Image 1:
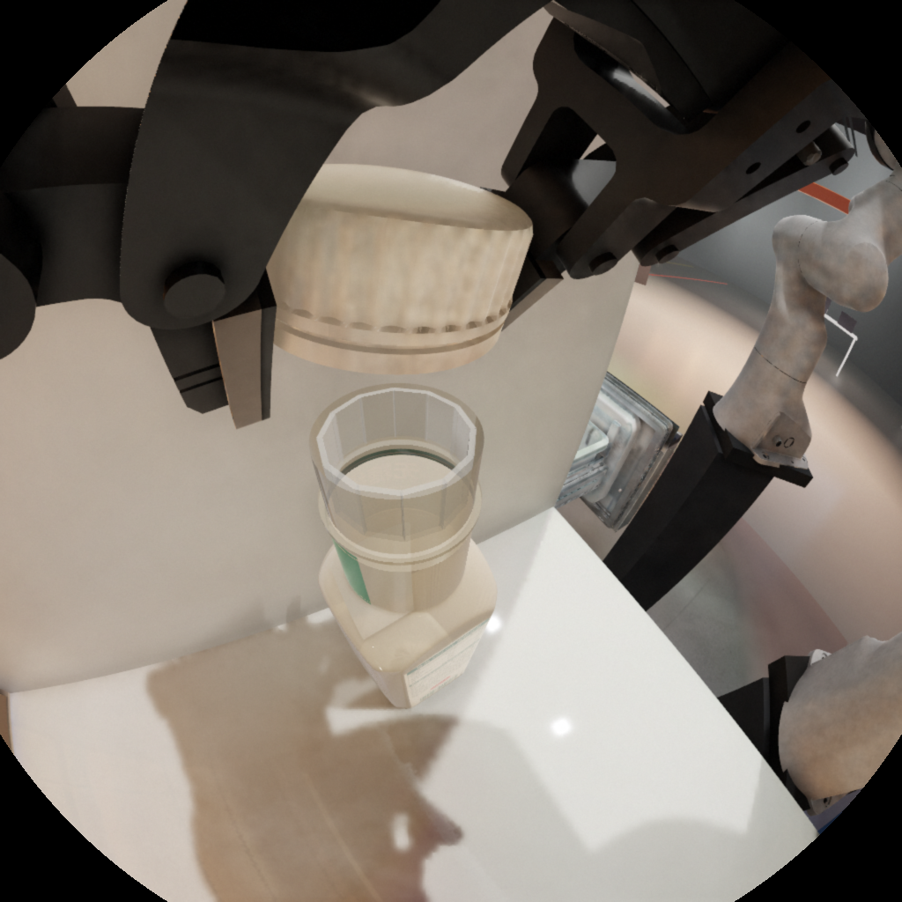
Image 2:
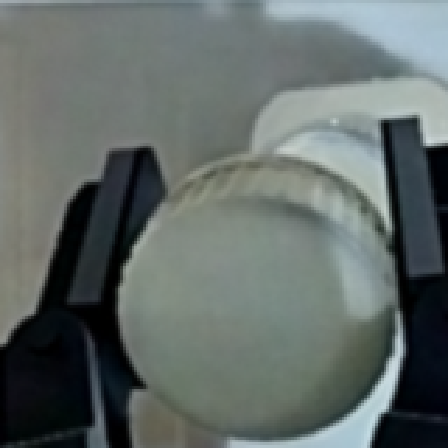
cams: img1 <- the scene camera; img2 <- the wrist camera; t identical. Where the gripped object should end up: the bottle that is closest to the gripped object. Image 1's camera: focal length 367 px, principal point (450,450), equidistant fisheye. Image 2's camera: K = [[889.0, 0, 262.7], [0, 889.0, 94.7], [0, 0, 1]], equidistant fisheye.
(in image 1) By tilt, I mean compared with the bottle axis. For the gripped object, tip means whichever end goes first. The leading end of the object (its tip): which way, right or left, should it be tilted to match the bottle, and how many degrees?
Right, 9°

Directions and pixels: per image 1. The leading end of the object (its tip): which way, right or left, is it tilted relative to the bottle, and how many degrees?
Left, 9°

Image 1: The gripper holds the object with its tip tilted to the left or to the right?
The tip is tilted to the left.

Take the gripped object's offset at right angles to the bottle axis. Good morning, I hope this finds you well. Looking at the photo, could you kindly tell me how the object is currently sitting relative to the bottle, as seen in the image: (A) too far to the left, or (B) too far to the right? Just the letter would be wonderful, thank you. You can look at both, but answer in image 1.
A

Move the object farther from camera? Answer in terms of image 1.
Yes

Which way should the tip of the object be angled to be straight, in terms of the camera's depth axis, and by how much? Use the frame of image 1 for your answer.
Toward the camera, 8°

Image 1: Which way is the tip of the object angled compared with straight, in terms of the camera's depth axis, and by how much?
Away from the camera, 8°

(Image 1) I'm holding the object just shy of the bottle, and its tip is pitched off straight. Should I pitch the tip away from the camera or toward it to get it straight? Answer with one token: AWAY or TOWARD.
TOWARD
